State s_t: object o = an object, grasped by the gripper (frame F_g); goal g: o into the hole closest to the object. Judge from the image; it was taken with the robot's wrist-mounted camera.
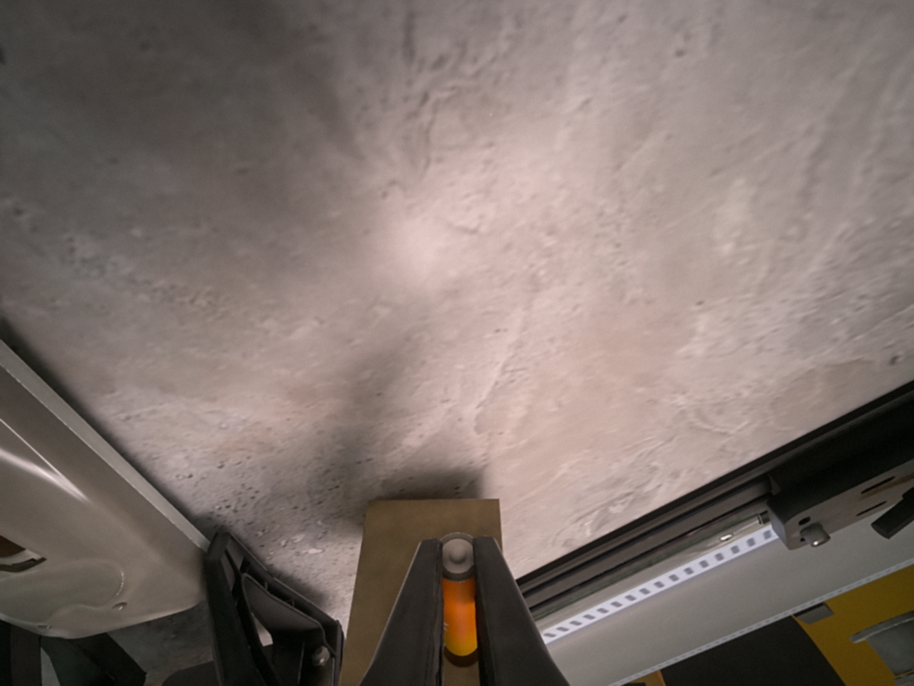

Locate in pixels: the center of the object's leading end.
(461, 634)
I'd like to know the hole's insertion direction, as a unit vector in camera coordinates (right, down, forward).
[0.04, 0.73, 0.68]
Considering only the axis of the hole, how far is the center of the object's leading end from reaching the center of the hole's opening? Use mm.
Can't tell exactly from nearly end-on: about 0 to 12 mm. A look from the side would help.
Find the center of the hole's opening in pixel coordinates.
(462, 641)
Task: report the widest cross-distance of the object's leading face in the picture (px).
44 px
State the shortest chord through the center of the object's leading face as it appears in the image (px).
38 px
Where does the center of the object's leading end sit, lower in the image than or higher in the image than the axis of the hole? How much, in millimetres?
higher, 0.5 mm
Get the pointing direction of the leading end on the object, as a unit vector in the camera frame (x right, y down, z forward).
[0.03, 0.78, 0.62]
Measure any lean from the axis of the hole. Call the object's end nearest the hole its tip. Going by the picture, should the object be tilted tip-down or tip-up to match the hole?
tip-up
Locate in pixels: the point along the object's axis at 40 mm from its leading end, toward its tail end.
(458, 562)
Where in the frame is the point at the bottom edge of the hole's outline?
(463, 667)
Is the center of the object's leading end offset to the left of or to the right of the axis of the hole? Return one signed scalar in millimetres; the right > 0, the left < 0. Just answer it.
-0.1
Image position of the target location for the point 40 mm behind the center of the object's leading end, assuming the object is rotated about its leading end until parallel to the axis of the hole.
(456, 577)
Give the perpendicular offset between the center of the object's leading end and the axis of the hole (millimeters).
0.5 mm
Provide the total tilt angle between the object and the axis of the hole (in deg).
4°
